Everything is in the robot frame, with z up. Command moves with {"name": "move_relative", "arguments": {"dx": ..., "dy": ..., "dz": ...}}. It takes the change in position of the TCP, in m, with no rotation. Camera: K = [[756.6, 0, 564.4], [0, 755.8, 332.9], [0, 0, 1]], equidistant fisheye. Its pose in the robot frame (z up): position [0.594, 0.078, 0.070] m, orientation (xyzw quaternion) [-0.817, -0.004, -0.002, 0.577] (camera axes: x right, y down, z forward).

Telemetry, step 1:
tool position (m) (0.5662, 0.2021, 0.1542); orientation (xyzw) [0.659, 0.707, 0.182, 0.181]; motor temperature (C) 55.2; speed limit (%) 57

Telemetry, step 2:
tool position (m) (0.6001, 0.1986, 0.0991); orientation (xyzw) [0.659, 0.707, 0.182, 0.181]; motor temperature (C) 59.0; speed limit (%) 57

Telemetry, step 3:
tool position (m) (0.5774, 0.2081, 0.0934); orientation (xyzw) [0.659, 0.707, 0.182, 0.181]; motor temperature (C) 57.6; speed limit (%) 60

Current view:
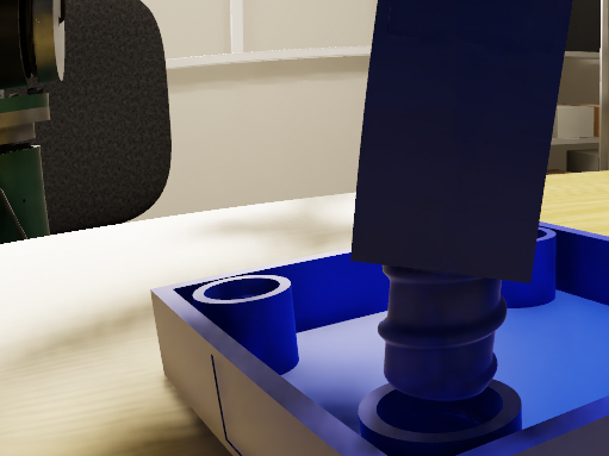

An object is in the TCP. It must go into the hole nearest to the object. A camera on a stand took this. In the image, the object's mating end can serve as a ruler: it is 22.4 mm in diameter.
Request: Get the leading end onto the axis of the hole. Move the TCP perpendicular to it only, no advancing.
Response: {"name": "move_relative", "arguments": {"dx": 0.0002, "dy": 0.0004, "dz": 0.0000}}
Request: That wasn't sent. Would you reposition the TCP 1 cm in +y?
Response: {"name": "move_relative", "arguments": {"dx": 0.0000, "dy": 0.0100, "dz": 0.0000}}
